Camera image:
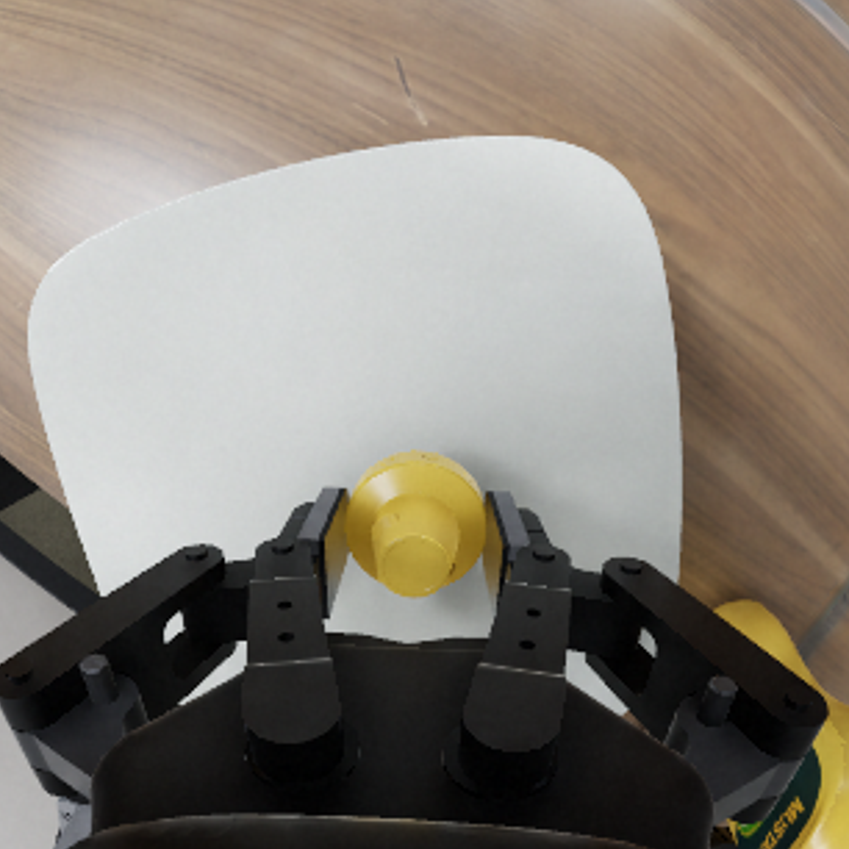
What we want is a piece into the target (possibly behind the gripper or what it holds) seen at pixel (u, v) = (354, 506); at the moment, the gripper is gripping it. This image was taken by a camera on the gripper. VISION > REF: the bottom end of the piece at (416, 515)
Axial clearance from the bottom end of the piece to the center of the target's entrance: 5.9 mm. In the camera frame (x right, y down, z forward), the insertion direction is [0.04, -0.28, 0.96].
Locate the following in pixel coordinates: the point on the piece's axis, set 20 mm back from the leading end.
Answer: (414, 545)
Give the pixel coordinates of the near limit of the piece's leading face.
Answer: (432, 452)
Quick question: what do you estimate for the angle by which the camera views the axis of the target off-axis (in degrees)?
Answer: 23
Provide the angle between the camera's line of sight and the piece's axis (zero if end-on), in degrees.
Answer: 24
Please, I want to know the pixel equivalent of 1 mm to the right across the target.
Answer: 3.2
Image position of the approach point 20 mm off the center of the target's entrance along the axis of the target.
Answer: (344, 532)
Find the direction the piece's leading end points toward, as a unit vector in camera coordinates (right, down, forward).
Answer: [0.04, -0.30, 0.95]
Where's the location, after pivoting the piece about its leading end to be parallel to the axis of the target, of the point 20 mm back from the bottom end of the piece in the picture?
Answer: (414, 543)
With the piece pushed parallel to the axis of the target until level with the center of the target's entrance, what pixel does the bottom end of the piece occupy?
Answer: (417, 508)
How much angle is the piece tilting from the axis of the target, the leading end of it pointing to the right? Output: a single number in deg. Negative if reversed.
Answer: 0
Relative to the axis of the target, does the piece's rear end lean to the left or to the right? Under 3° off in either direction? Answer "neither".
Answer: neither
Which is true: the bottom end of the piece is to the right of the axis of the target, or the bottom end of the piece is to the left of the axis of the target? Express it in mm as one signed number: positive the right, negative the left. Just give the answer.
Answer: 19.1
